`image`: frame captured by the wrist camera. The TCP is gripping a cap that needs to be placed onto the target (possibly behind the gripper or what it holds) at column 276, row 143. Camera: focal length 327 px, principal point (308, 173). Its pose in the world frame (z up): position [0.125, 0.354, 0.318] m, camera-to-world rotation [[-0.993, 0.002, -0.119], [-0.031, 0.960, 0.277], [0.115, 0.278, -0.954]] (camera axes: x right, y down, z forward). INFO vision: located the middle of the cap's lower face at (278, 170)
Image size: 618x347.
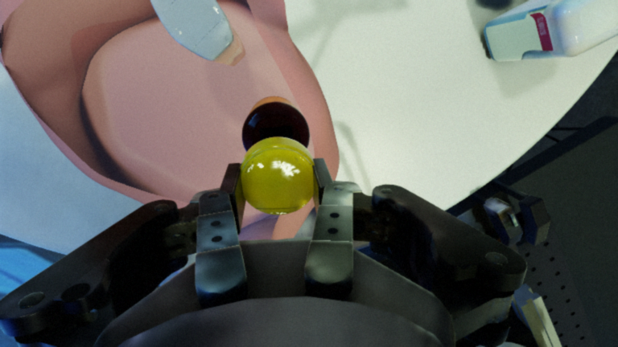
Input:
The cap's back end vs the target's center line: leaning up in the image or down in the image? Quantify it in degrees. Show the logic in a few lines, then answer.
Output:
Leading end at (278, 170)
10 mm back along its center line: (278, 180)
If it were straight, that would be at (279, 176)
The difference has a component of 4.2 px down in the image
At about 1.84 px/mm, that's 4.2 / 1.84 = 2.3 mm
Its back end leans asin(2.3 / 10) = 13° that way, so its leading end points up in the image
So: Down, 13°
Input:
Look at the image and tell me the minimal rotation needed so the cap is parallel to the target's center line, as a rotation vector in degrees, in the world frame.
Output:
[13, -2, 0]
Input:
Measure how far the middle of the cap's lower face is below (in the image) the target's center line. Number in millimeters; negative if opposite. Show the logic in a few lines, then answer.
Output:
Leading end at (278, 170), target at (276, 143)
Gap along the axis ≈ 37.0 mm
Pushed straight on, it lands at (277, 155)
Its miss has a component of 12.5 px down in the image
Scale that way ≈ 1.51 px/mm
Offset = 12.5 / 1.51 = 8.3 mm
So: +8.3
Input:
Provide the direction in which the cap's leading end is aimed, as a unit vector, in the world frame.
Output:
[-0.03, -0.23, -0.97]
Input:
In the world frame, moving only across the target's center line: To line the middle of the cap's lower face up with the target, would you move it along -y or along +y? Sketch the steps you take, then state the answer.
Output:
Move right ≈ 0.2 mm, along [-1.00, -0.03, 0.00]
Move down in the image ≈ -8.3 mm, along [-0.03, 1.00, 0.00]
y: 0.2 × -0.03 + -8.3 × 1.0 = -8.3 mm
So: -y
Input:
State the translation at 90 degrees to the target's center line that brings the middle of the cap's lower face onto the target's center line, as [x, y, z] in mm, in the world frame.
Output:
[0.1, -8.3, 0.0]
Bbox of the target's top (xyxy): [252, 118, 301, 166]
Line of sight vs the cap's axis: 29°
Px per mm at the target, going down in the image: 1.5
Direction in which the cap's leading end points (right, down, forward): [-0.08, -0.49, 0.87]
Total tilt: 13°
